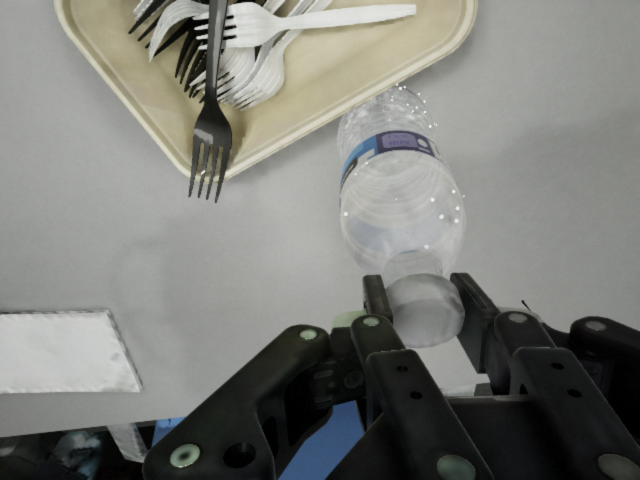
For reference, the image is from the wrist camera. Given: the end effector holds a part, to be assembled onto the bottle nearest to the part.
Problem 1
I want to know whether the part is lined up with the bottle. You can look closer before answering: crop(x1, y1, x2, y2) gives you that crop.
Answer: crop(350, 220, 470, 340)
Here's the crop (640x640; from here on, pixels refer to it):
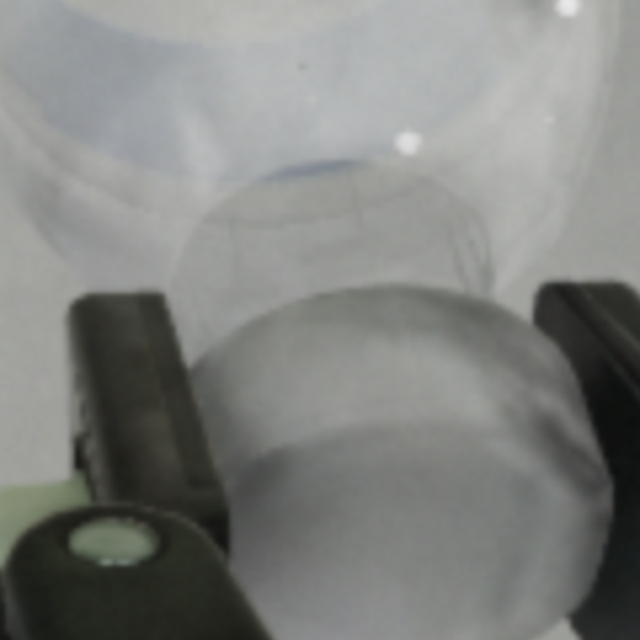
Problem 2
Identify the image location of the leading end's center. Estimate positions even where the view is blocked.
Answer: (363, 425)
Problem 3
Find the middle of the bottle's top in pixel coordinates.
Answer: (348, 364)
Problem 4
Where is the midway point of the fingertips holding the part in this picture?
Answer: (342, 406)
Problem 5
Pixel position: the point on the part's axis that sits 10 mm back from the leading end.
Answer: (389, 537)
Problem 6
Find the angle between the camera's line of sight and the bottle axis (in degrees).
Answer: 41°
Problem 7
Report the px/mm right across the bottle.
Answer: 13.7
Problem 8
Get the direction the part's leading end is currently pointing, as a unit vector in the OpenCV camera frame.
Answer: [0.00, -0.65, 0.76]
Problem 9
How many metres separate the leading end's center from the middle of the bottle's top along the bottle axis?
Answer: 0.0091 m
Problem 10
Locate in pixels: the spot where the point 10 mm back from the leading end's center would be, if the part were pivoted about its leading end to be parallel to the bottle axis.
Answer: (384, 525)
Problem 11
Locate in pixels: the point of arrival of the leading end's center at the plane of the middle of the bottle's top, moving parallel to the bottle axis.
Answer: (347, 343)
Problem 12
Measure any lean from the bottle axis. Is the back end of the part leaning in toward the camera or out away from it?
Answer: away
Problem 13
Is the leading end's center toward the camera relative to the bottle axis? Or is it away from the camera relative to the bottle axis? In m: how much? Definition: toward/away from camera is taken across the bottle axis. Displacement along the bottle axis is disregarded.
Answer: Toward, 0.0020 m
